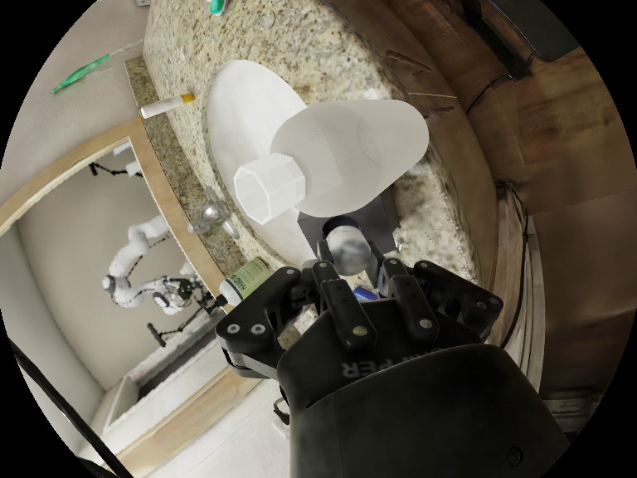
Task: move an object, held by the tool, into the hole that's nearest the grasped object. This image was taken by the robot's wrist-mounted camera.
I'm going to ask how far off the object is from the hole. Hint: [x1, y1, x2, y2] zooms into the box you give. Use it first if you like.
[290, 190, 390, 290]
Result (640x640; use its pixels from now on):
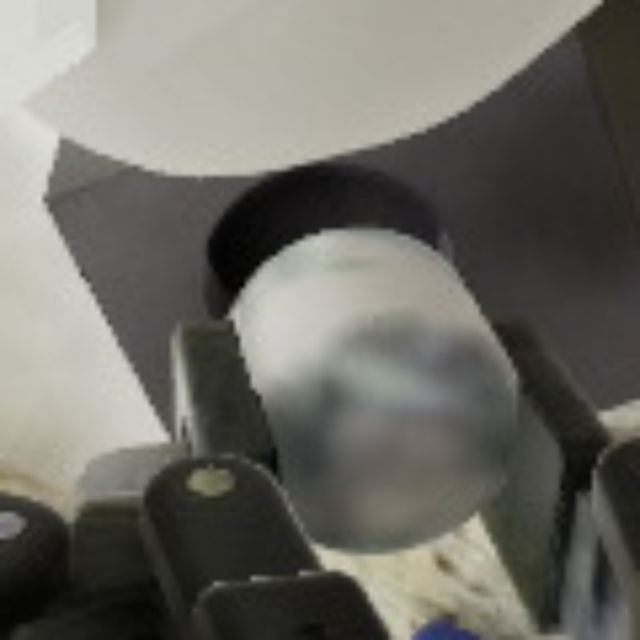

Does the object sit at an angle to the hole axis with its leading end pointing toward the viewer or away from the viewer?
away

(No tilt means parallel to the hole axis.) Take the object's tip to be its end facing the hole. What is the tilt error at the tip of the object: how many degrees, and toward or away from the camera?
4° away from the camera

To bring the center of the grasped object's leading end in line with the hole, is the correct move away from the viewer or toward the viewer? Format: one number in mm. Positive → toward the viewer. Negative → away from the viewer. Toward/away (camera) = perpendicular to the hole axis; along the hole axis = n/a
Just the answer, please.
-2

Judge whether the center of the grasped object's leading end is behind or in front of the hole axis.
in front

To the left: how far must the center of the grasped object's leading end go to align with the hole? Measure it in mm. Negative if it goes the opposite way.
2

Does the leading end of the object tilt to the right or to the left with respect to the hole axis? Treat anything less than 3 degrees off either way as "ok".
left

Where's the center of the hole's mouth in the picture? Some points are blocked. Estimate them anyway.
(328, 278)

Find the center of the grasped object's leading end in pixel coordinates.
(350, 348)

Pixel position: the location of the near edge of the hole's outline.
(313, 163)

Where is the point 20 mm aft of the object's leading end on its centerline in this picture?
(385, 433)

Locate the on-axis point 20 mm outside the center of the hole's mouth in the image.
(337, 360)

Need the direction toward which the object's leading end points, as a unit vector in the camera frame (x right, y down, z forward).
[-0.08, -0.43, 0.90]

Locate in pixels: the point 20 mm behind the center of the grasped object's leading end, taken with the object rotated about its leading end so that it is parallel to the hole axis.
(363, 447)

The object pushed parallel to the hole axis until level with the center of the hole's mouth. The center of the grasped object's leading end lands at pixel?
(340, 264)
